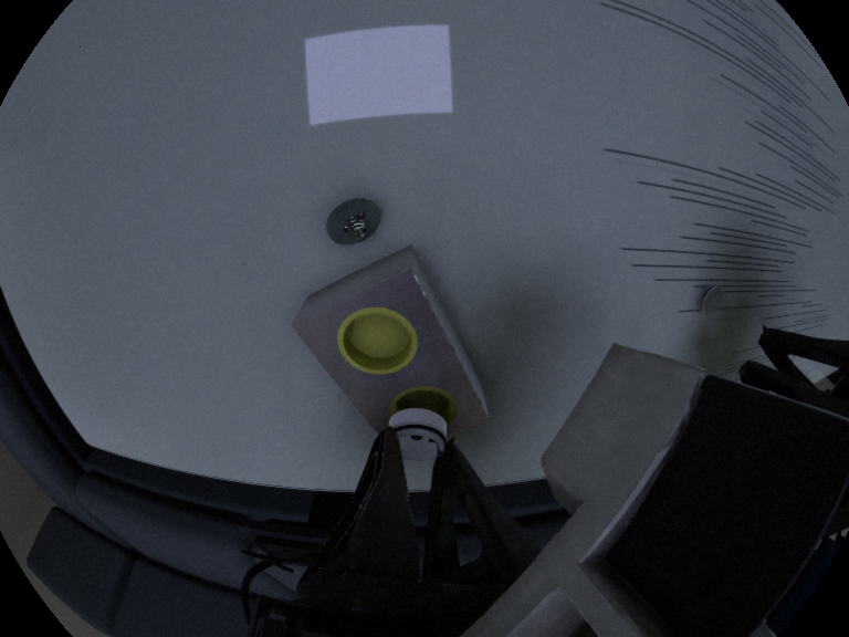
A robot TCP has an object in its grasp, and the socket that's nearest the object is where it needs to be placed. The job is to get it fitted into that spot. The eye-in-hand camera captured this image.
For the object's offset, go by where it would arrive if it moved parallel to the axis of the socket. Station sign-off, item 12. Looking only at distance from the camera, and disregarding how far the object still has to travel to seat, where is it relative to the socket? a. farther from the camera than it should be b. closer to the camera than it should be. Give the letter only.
a
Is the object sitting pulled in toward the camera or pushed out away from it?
Pushed out away from the camera, 4 mm.
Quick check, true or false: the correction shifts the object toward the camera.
True
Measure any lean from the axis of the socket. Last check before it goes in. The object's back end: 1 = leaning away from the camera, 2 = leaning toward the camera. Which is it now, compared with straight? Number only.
1
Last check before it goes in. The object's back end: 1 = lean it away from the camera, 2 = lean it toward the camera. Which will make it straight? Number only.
2
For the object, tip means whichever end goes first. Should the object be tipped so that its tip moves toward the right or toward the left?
Its tip should move toward the left.
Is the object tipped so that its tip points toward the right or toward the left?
Its tip points toward the right.
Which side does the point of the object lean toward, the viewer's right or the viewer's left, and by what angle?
The viewer's right, 4°
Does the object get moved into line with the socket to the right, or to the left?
right
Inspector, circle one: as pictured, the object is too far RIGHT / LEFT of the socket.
Left
